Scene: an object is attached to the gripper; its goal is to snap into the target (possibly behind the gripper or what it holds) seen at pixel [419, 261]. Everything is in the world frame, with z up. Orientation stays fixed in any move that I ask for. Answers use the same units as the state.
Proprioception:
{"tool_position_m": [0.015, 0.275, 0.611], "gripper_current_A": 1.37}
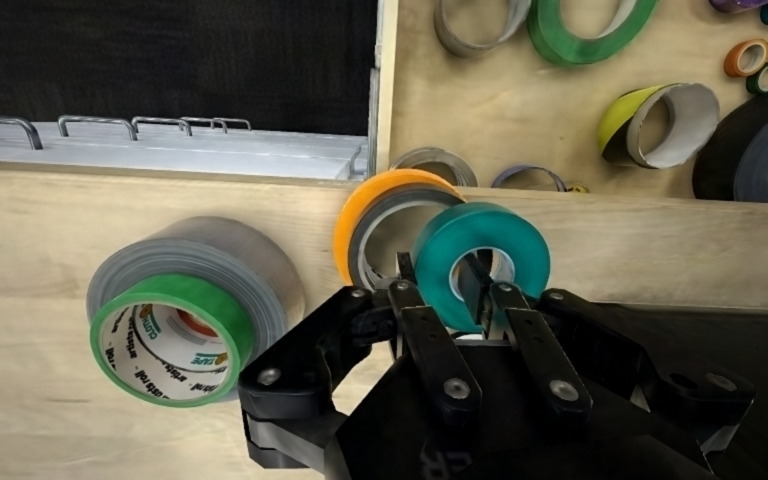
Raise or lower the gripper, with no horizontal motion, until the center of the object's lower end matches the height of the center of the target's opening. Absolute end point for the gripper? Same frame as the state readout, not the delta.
[0.015, 0.275, 0.595]
